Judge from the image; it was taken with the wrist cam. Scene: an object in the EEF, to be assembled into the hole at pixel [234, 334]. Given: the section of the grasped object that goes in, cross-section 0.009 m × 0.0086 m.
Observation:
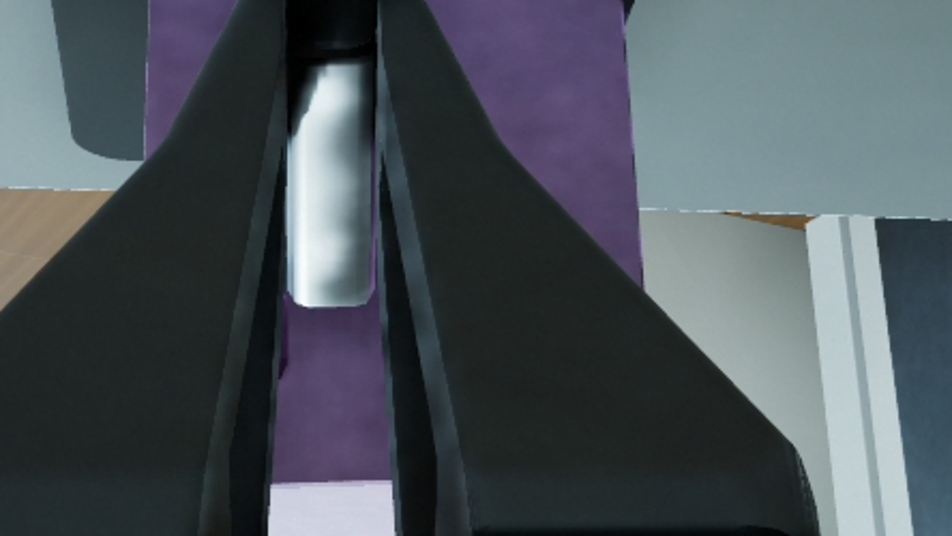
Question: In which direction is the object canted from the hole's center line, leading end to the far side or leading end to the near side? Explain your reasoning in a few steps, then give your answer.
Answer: Leading end at [330, 279]
30 mm back along its center line: [332, 41]
If it were straight, that would be at [304, 157]
The difference has a component of 118.1 px to the far side
At about 10.2 px/mm, that's 118.1 / 10.2 = 11.6 mm
Its back end leans asin(11.6 / 30) = 23° that way, so its leading end points to the near side
=> near side
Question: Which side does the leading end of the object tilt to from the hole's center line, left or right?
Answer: left
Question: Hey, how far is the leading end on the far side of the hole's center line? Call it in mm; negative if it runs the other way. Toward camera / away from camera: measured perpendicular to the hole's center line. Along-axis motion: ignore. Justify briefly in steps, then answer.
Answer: Leading end at [330, 279], hole at [234, 334]
Gap along the axis ≈ 19.1 mm
Pushed straight in, it lands at [344, 340]
Its miss has a component of 37.9 px to the near side
Scale that way ≈ 8.71 px/mm
Offset = 37.9 / 8.71 = 4.4 mm
=> -4.4
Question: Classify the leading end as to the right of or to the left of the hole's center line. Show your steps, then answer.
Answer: Leading end at [330, 279], hole at [234, 334]
Gap along the axis ≈ 19.1 mm
Pushed straight in, it lands at [344, 340]
Its miss has a component of 103.3 px right
Scale that way ≈ 9.25 px/mm
Offset = 103.3 / 9.25 = 11.2 mm
=> right
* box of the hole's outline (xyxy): [180, 281, 288, 388]
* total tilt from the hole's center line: 25°
